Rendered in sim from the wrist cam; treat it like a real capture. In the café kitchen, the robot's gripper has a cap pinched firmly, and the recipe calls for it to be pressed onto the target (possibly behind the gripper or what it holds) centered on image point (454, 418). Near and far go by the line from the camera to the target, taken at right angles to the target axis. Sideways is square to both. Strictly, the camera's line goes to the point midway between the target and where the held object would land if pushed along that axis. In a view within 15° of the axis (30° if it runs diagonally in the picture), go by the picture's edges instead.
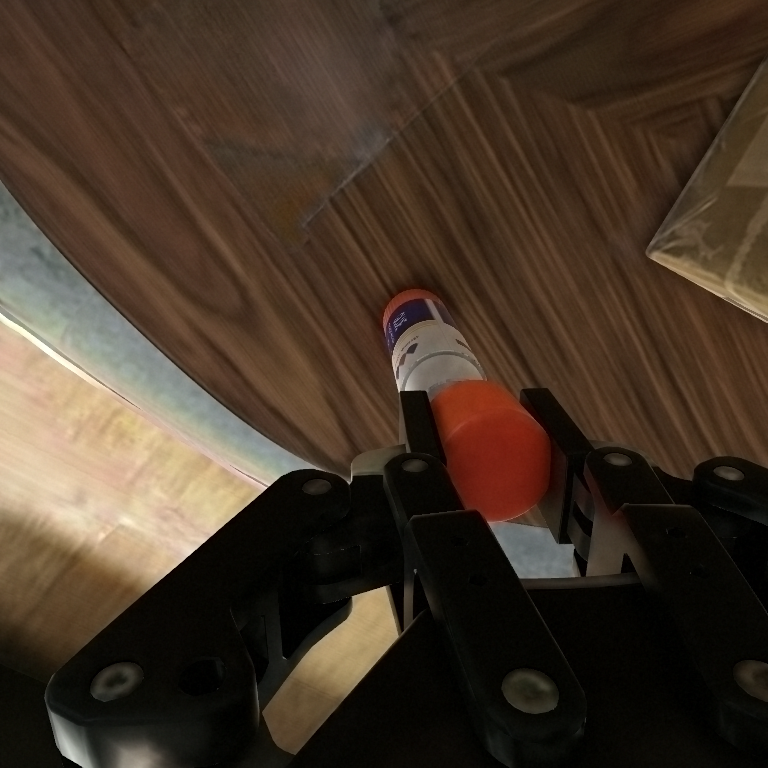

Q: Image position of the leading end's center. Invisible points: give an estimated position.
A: x=472, y=430
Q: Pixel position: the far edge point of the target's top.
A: x=469, y=453
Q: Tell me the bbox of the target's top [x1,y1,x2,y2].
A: [411, 377, 497, 457]
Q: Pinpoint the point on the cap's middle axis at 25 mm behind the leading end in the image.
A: x=495, y=467
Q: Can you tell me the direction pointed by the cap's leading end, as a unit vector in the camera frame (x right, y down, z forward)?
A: [-0.08, -0.25, 0.96]
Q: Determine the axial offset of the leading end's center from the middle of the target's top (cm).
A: 1.42 cm
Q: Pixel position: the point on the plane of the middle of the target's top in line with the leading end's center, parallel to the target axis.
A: x=462, y=408
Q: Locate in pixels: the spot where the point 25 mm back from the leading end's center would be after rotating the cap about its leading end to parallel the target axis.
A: x=494, y=479
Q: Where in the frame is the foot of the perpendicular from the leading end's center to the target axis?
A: x=464, y=441
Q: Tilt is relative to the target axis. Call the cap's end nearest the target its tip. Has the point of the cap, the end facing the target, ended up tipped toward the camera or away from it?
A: Away from it
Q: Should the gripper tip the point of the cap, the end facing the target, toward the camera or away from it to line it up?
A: Toward the camera
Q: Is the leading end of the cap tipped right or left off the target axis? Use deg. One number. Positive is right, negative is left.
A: -3.1
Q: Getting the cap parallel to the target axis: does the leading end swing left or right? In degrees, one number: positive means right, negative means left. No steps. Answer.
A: 3.1
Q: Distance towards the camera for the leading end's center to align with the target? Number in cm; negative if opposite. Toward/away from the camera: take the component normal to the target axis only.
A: -0.19
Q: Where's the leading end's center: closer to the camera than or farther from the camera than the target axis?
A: Closer
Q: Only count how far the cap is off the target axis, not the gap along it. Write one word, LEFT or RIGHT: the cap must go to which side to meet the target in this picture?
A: LEFT
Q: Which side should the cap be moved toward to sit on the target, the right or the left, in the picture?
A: left
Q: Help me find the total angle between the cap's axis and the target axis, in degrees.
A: 6.7 degrees
